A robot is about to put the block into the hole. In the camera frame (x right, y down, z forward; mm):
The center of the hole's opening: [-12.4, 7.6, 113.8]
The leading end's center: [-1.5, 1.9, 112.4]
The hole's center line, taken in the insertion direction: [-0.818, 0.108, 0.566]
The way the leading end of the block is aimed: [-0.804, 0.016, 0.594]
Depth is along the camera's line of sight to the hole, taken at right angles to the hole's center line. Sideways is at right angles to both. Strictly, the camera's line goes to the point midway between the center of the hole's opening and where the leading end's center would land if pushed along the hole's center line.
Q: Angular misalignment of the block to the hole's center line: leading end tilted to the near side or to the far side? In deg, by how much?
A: far side, 1.9 deg
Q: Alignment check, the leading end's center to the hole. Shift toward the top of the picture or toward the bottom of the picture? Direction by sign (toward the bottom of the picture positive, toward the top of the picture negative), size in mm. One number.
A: 5
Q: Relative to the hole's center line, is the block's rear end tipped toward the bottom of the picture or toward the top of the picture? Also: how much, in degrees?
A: down, 5.2 deg
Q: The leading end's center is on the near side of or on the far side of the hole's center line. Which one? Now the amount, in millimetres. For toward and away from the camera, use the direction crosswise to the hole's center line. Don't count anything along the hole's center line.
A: far side, 5 mm
